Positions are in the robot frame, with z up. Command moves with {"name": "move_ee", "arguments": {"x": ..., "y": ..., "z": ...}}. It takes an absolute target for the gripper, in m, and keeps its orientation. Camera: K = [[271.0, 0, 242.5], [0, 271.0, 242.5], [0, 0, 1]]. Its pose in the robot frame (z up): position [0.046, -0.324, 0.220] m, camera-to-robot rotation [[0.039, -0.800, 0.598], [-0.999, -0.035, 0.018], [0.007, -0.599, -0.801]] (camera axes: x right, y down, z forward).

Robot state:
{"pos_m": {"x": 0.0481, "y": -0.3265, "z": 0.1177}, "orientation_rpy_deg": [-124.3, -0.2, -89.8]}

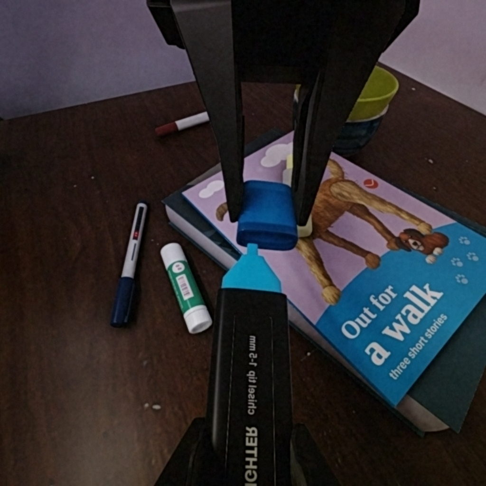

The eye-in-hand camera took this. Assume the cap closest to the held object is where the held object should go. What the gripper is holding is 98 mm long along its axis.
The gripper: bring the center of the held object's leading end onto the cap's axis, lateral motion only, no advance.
{"name": "move_ee", "arguments": {"x": 0.0481, "y": -0.3327, "z": 0.1197}}
